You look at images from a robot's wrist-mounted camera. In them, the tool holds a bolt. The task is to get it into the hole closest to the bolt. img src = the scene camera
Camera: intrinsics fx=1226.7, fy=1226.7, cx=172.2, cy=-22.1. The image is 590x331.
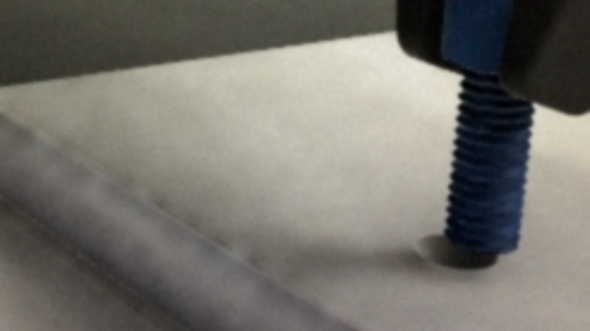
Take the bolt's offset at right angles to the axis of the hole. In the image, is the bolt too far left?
No

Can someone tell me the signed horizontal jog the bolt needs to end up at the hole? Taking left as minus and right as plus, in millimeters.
-2.6 mm

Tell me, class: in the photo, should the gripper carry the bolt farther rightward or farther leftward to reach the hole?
It should carry it farther leftward.

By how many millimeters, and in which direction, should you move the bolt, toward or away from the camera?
2.8 mm away from the camera
